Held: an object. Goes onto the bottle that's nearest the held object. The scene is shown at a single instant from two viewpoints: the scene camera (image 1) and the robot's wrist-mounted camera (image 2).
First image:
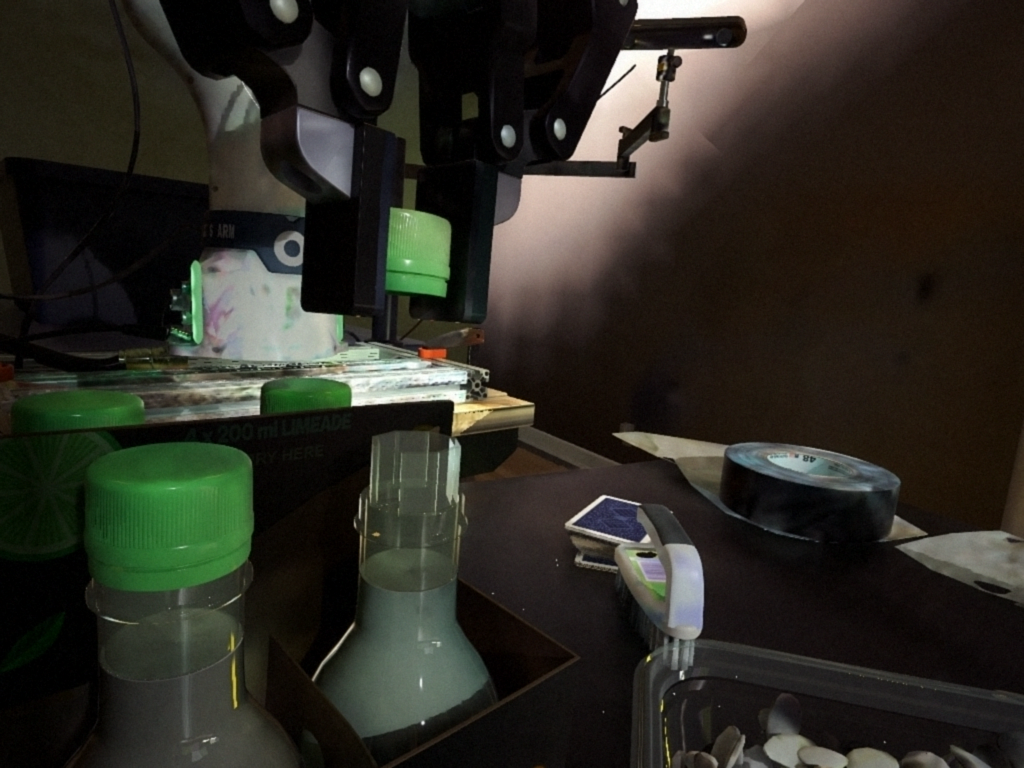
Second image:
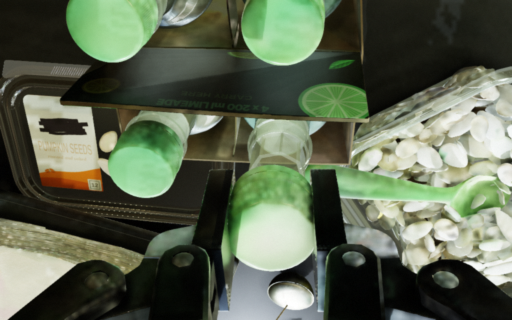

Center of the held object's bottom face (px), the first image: (392, 293)
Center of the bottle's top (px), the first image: (416, 441)
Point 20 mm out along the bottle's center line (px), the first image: (420, 354)
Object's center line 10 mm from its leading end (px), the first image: (395, 250)
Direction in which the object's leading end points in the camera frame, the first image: [-0.08, 0.99, 0.09]
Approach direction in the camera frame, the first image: [-0.08, 0.98, 0.17]
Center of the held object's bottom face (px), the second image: (272, 200)
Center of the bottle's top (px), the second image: (276, 174)
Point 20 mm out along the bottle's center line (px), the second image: (272, 209)
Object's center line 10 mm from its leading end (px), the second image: (271, 220)
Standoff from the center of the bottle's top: 32.6 mm
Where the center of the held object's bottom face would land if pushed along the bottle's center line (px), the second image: (279, 143)
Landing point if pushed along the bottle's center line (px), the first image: (386, 427)
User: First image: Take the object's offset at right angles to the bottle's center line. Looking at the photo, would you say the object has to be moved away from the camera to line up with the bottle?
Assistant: No
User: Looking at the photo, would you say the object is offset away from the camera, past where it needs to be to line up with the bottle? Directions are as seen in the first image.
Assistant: Yes
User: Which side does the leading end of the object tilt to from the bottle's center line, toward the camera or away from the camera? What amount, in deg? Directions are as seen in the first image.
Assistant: 4 degrees toward
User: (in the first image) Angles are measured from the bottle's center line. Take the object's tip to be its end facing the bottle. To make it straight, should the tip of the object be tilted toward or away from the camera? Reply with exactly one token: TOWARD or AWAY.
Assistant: AWAY
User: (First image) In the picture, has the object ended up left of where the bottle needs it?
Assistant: Yes
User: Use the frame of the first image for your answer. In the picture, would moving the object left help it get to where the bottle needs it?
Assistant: No
